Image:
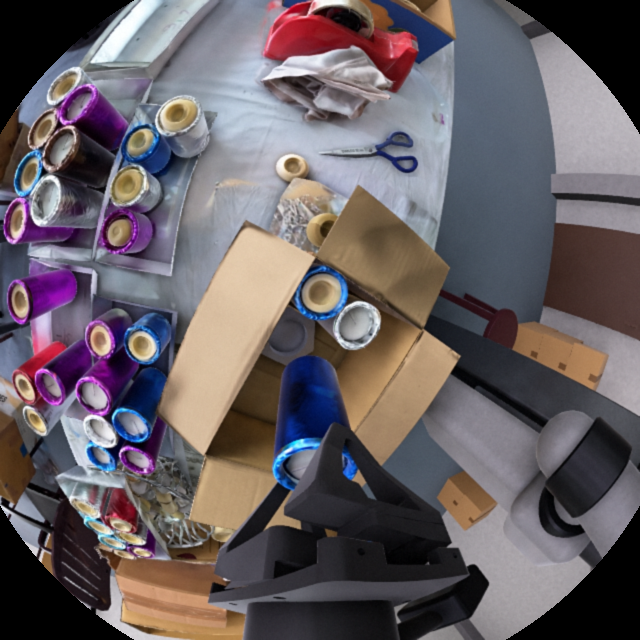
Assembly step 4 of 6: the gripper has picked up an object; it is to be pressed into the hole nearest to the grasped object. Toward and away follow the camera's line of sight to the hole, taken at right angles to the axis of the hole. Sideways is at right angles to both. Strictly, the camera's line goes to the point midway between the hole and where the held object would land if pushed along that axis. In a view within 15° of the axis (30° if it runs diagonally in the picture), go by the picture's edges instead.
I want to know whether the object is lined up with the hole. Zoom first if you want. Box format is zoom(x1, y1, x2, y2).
zoom(190, 240, 420, 470)
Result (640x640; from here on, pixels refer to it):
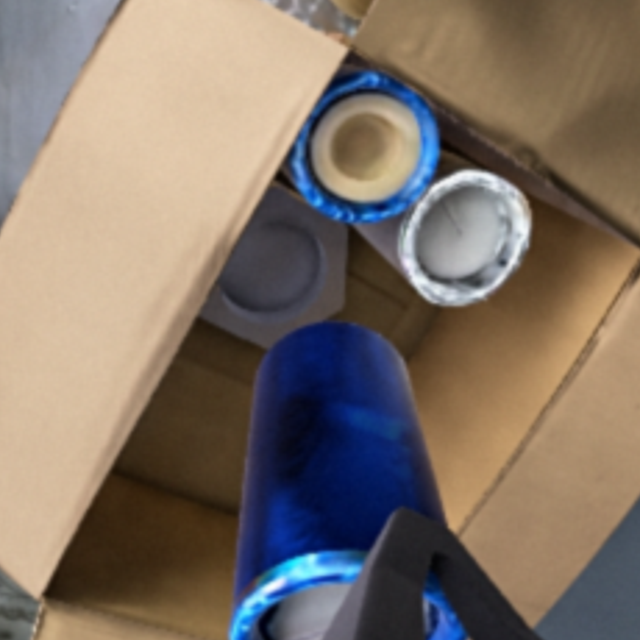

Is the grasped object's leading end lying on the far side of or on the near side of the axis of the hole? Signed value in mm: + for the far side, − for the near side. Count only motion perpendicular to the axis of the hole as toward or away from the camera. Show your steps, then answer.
Leading end at (332, 386), hole at (272, 272)
Gap along the axis ≈ 107.0 mm
Pushed straight in, it lands at (272, 276)
Its miss has a component of 3.9 px to the far side
Scale that way ≈ 1.96 px/mm
Offset = 3.9 / 1.96 = 2.0 mm
=> 2.0

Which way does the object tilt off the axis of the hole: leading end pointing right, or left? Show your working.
Leading end at (332, 386)
50 mm back along its center line: (338, 480)
If it were straight, that would be at (379, 472)
The difference has a component of 39.8 px left
At about 3.61 px/mm, that's 39.8 / 3.61 = 11.0 mm
Its back end leans asin(11.0 / 50) = 13° that way, so its leading end points right
=> Right
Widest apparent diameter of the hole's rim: 113 px
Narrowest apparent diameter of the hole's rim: 104 px
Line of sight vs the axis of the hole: 23°
